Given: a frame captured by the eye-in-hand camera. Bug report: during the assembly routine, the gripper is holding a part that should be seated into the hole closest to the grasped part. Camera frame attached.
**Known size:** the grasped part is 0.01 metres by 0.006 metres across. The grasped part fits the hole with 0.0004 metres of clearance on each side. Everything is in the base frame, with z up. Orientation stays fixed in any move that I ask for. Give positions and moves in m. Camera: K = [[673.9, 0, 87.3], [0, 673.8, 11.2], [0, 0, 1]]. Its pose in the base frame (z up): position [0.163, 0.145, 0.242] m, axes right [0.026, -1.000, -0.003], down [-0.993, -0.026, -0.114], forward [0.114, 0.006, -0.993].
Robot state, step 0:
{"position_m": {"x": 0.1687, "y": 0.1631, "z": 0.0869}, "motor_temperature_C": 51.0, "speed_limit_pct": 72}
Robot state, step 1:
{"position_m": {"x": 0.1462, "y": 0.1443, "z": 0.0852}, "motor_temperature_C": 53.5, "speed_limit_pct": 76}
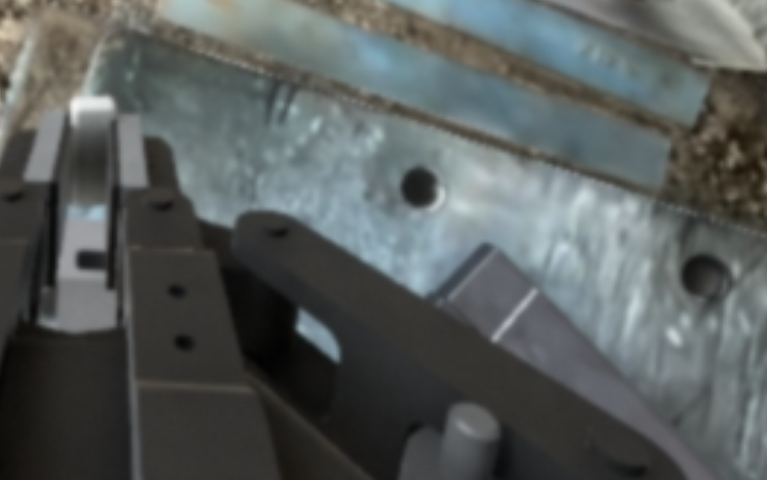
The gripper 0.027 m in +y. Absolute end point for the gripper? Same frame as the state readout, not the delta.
{"x": 0.1462, "y": 0.1713, "z": 0.0852}

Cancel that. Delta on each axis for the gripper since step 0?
{"x": -0.0225, "y": -0.0188, "z": -0.0017}
